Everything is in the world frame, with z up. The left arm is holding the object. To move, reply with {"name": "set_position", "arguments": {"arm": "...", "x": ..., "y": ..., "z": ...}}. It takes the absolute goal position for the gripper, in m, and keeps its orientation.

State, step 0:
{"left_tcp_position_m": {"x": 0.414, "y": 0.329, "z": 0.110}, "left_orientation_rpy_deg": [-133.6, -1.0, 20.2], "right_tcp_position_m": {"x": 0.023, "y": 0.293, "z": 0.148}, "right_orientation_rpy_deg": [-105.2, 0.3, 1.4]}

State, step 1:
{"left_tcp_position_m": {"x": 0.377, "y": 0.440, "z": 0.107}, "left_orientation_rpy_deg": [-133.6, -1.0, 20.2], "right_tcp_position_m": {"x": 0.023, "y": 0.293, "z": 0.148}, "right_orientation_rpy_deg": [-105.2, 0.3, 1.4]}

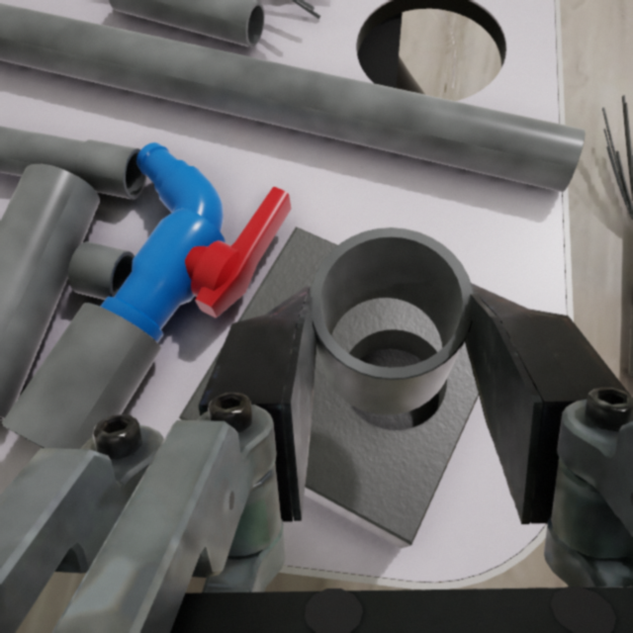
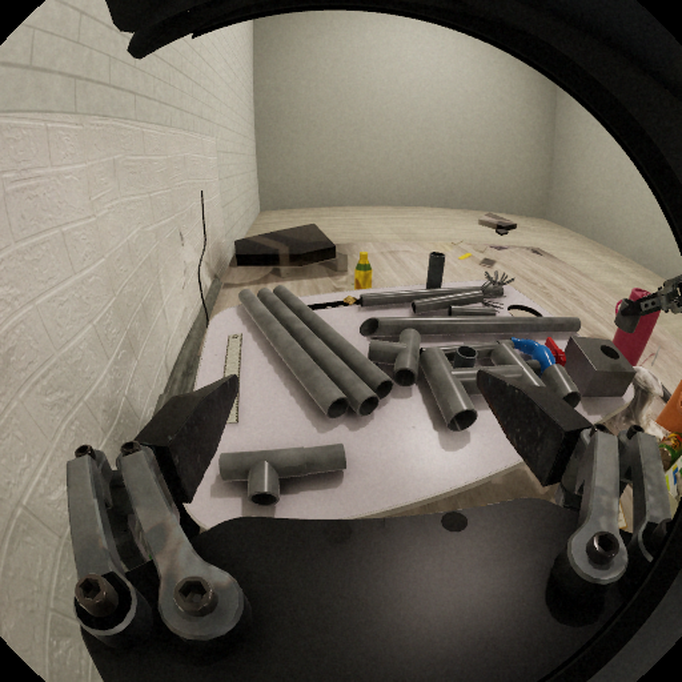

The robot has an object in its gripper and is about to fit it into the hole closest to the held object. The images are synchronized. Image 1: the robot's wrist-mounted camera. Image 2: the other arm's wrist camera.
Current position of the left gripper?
{"x": 0.377, "y": 0.440, "z": 0.107}
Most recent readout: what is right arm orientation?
[-105.2, 0.3, 1.4]
